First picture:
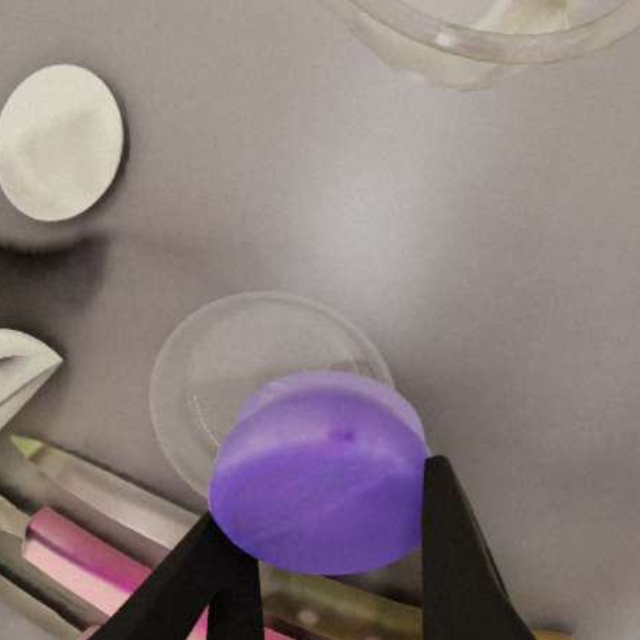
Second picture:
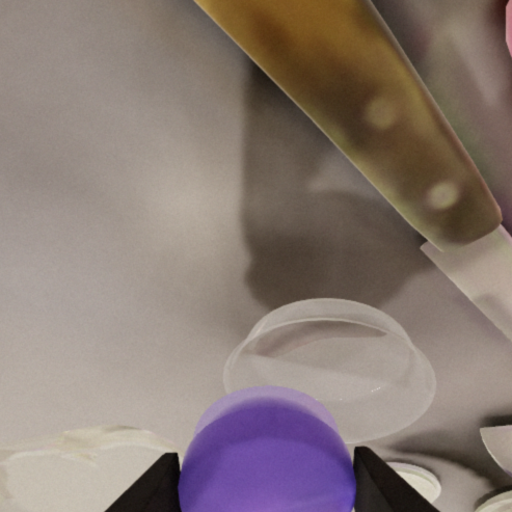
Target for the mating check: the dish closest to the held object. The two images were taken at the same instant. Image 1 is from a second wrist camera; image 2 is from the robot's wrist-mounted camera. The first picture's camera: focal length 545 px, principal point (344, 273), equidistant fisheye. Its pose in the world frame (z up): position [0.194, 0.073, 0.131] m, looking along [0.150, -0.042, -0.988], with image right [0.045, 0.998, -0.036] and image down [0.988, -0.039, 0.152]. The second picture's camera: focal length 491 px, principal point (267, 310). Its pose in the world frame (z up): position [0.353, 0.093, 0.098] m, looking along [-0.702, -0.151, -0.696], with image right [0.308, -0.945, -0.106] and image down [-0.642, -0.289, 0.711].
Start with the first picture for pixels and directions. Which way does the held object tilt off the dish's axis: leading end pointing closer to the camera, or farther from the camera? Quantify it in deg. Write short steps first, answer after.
If it were straight, the held object would be seen about 27° from end-on
It's seen about 46° from end-on
Its back end leans 46 - 27 = 19° farther from the camera, so its leading end points closer to the camera
Answer: 19 deg closer
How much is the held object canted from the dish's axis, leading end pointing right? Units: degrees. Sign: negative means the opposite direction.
-5
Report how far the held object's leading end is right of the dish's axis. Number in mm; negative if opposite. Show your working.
Leading end at (328, 444), dish at (269, 416)
Gap along the axis ≈ 20.3 mm
Pushed straight in, it lands at (333, 405)
Its miss has a component of 58.4 px right
Scale that way ≈ 4.32 px/mm
Offset = 58.4 / 4.32 = 13.5 mm
Answer: 13.5
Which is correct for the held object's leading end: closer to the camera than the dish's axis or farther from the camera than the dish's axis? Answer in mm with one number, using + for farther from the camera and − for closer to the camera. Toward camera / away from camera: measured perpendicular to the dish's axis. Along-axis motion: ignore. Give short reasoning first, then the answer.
The first picture: leading end at (328, 444), dish at (269, 416)
The second picture: leading end at (266, 443), dish at (326, 389)
Let g be the gap along the axis, d the offset away from the first picture's camera, and s the offset to the right in the first picture
s ≈ 13.5 mm
In the first picture it looks 0.9 mm out along the axis: 0.43 g + 0.89 d - 0.11 s = 0.9
In the second picture it looks 14.6 mm out along the axis: 0.81 g - 0.45 d - 0.38 s = 14.6
Solving: g = 20.4 mm, d = -7.2 mm
Answer: -7.2
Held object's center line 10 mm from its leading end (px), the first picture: (324, 483)
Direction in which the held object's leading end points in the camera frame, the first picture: [0.04, -0.46, 0.89]
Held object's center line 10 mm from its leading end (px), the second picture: (266, 473)
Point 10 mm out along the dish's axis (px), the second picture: (325, 419)
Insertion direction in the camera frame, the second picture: [0.11, -0.71, 0.70]
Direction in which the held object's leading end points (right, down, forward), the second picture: [-0.02, -0.47, 0.88]
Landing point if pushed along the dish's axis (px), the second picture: (274, 379)
